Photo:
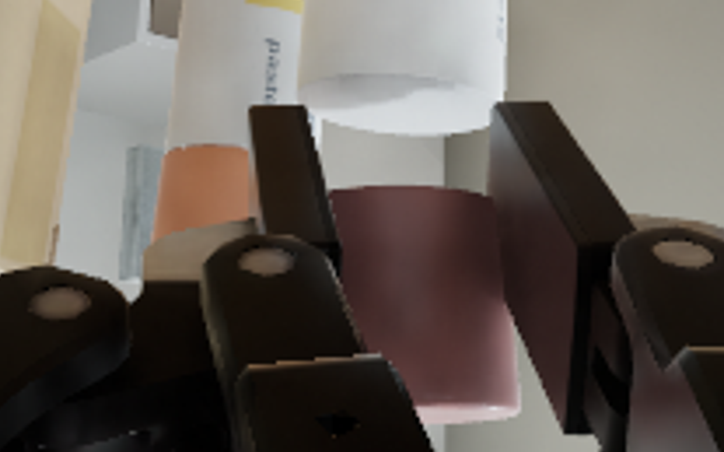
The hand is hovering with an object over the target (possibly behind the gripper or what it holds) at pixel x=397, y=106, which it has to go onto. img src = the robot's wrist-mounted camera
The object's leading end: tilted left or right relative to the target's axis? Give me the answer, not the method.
Left

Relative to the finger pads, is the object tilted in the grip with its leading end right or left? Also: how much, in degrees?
1.9 degrees right

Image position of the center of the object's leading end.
(391, 210)

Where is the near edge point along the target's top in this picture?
(399, 74)

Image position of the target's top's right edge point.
(503, 114)

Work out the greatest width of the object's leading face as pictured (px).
224

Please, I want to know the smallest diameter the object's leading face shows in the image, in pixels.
49

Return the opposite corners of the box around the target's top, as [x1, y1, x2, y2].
[295, 74, 502, 135]

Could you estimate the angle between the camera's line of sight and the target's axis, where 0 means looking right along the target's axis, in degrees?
73.3

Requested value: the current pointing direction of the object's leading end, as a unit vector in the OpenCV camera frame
[0.02, -0.92, 0.39]

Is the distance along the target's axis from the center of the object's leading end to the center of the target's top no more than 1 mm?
No

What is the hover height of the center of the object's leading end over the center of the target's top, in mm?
14.3

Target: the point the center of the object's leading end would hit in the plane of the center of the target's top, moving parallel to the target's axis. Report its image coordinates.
(397, 100)

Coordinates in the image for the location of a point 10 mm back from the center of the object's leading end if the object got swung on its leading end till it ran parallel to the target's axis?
(386, 291)

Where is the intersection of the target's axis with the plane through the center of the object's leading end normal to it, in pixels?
(391, 214)

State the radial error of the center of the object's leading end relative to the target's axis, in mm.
2.6
